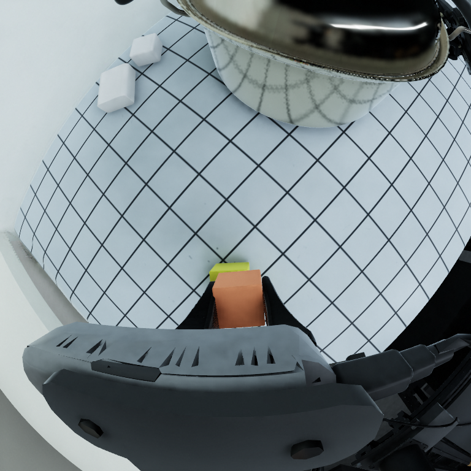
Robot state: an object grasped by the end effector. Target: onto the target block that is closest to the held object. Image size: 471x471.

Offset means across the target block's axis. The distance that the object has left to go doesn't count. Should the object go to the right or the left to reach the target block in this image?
The left
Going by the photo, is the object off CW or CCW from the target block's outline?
It's off 3° CCW.
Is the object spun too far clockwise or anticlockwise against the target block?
anticlockwise
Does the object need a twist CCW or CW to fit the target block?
It needs a 3° twist CW.
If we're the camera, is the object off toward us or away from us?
toward us
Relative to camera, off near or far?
Near
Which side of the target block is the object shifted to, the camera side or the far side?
The camera side, 5.7 mm.
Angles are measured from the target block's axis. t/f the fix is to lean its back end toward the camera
true
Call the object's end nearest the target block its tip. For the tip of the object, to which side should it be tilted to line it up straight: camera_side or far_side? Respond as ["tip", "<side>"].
["tip", "far_side"]
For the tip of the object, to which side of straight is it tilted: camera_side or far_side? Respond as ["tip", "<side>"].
["tip", "camera_side"]
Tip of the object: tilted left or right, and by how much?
Left by 3°
